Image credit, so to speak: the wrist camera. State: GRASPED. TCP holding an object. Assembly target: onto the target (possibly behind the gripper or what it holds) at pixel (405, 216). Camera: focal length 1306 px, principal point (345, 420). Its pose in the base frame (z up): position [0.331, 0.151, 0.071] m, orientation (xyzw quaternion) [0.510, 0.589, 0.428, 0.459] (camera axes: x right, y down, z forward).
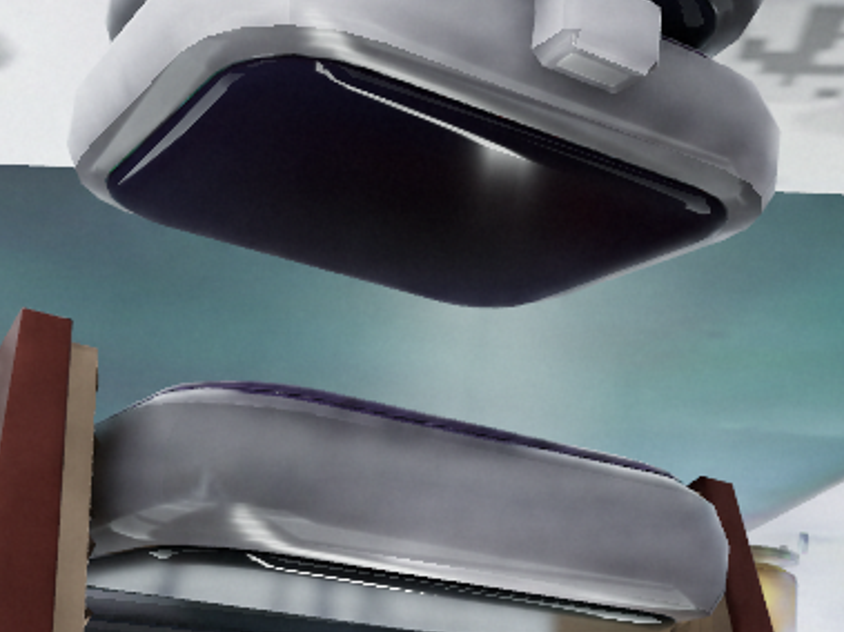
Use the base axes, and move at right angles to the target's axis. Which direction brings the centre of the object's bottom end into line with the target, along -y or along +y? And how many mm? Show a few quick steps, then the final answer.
Move right ≈ 1.1 mm, along [-0.06, 1.00, 0.00]
Move to the far side ≈ -6.1 mm, along [1.00, 0.06, 0.00]
y: 1.1 × 1.0 + -6.1 × 0.06 = 0.7 mm
Final answer: +y, 0.7 mm
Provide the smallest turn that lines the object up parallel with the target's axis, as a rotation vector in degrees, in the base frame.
[0, 0, 0]
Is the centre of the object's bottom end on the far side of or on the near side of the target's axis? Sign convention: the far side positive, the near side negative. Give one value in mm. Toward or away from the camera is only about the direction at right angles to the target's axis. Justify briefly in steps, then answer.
Leading end at (370, 437), target at (405, 216)
Gap along the axis ≈ 17.4 mm
Pushed straight on, it lands at (390, 241)
Its miss has a component of 26.3 px to the far side
Scale that way ≈ 4.27 px/mm
Offset = 26.3 / 4.27 = 6.2 mm
Final answer: 6.2
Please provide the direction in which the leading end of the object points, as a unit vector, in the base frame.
[0.01, 0.00, -1.00]
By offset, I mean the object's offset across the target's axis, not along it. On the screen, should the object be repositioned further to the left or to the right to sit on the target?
It should be repositioned further to the right.
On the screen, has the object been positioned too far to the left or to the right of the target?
It has been positioned too far to the left.
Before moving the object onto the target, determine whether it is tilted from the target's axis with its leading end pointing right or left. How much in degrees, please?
0°
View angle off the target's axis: 69°
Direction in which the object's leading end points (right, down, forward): [0.10, -0.97, 0.22]
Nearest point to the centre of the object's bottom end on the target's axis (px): (385, 423)
